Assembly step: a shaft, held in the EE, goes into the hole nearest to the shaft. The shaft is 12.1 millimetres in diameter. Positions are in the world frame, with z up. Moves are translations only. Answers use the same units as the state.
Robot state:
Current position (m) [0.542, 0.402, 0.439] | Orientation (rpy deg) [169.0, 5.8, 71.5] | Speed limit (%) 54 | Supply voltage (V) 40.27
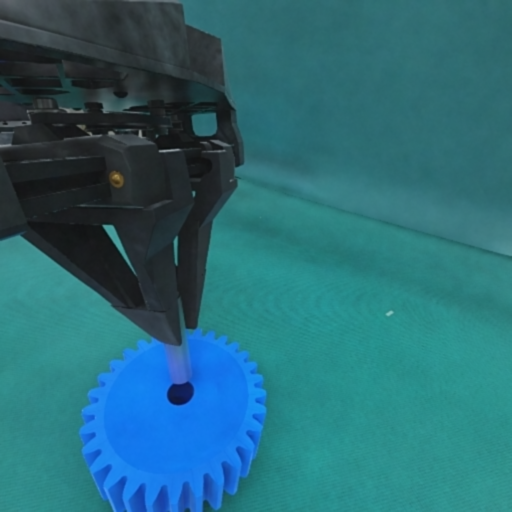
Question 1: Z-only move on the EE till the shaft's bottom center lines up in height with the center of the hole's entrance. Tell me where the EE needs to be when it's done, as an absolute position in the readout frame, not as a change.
[0.542, 0.402, 0.433]
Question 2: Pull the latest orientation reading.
[169.0, 5.8, 71.5]
